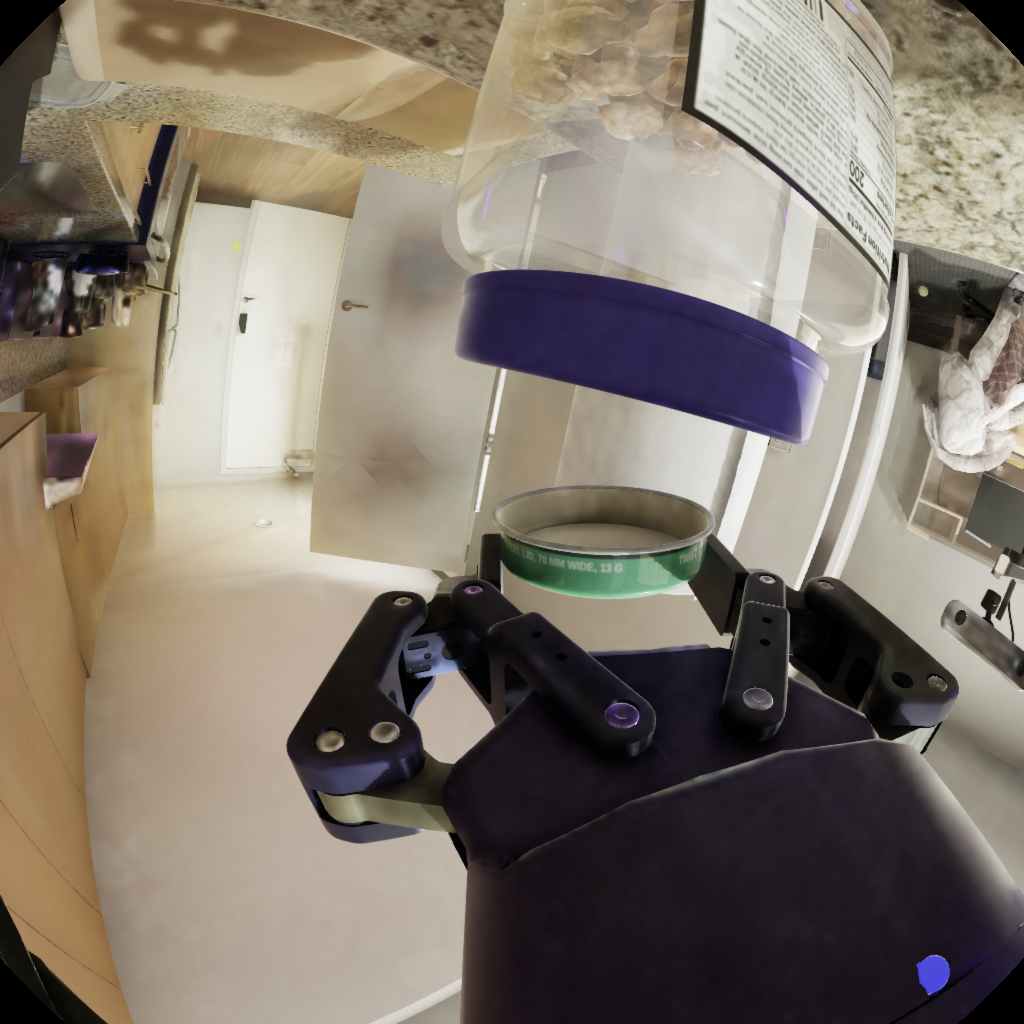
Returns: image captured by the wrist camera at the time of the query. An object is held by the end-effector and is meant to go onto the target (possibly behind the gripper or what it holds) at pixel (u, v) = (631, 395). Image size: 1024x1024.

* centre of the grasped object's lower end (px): (603, 509)
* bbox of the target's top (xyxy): [455, 358, 803, 447]
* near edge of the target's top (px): (630, 398)
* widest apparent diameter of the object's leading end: 223 px
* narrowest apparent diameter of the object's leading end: 64 px
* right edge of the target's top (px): (793, 442)
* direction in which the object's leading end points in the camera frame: [-0.02, -0.96, -0.28]
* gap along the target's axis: 38.8 mm
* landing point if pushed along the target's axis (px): (632, 395)
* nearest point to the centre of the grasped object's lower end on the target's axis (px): (602, 509)
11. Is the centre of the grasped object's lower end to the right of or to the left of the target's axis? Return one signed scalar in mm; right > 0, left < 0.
0.3
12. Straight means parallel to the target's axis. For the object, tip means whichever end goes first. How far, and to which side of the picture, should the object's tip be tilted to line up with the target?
13° to the right
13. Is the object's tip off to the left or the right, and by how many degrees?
The left, 13°
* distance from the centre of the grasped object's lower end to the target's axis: 0.5 mm
